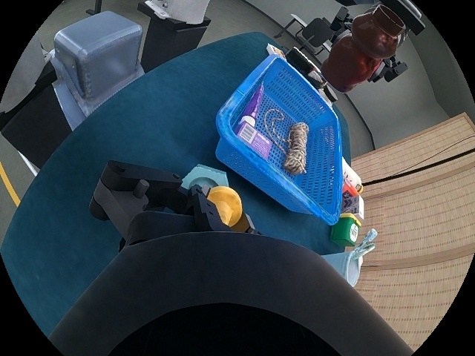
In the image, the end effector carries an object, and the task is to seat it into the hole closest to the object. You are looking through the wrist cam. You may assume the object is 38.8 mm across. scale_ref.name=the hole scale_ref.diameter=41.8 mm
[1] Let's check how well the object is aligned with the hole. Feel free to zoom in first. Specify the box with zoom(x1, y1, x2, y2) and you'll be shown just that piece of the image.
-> zoom(160, 150, 270, 260)
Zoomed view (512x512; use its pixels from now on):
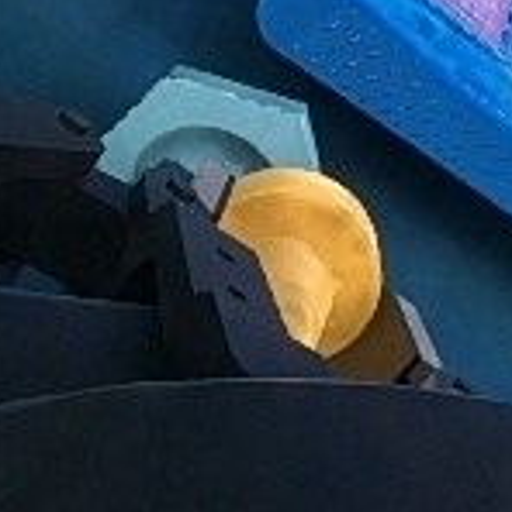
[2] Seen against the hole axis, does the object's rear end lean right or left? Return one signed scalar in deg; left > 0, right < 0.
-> 0
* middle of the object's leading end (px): (286, 252)
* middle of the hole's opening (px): (202, 206)
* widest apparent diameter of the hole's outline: 165 px
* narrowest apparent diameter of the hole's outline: 152 px
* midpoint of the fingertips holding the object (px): (281, 279)
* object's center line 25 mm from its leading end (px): (279, 299)
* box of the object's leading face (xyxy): [198, 166, 376, 331]
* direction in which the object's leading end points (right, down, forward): [-0.03, -0.21, 0.98]
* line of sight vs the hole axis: 21 degrees
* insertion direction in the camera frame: [-0.02, -0.23, 0.97]
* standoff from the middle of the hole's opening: 29.1 mm
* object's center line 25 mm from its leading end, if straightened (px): (278, 302)
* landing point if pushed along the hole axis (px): (294, 208)
